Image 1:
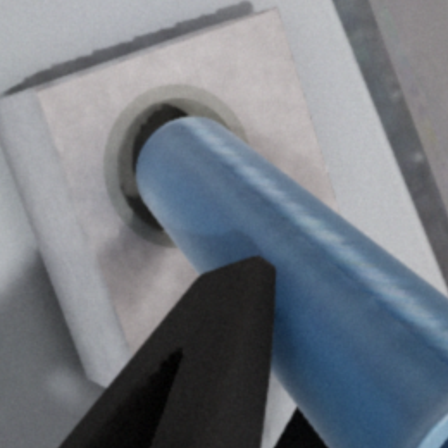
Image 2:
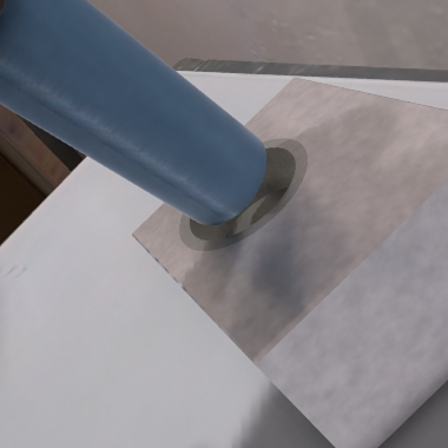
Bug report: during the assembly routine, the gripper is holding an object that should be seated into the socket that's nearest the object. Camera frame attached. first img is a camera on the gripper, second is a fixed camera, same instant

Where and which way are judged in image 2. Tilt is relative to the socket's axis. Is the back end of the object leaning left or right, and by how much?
Left, 12.5°
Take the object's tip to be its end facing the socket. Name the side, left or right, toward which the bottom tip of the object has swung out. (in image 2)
right
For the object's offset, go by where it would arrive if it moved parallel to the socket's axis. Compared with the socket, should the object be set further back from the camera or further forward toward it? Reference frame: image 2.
Further back
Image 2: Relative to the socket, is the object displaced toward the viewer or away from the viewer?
Toward the viewer
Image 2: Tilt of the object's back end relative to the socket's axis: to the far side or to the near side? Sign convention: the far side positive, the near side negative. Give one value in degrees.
-13.9
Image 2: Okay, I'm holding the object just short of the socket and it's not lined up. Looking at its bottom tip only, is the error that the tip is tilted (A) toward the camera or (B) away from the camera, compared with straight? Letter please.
B
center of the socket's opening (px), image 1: (180, 166)
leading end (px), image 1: (190, 170)
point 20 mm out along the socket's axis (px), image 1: (226, 165)
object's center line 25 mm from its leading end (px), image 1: (226, 208)
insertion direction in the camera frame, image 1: [-0.45, -0.05, 0.89]
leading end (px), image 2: (225, 178)
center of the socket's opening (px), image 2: (240, 192)
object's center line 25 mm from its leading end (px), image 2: (141, 120)
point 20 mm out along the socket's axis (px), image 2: (186, 125)
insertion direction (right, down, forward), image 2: [0.59, 0.62, 0.53]
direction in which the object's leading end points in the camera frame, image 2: [0.67, 0.33, 0.66]
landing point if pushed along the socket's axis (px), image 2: (239, 196)
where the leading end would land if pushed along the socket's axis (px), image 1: (178, 171)
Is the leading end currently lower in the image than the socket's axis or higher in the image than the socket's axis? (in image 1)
lower
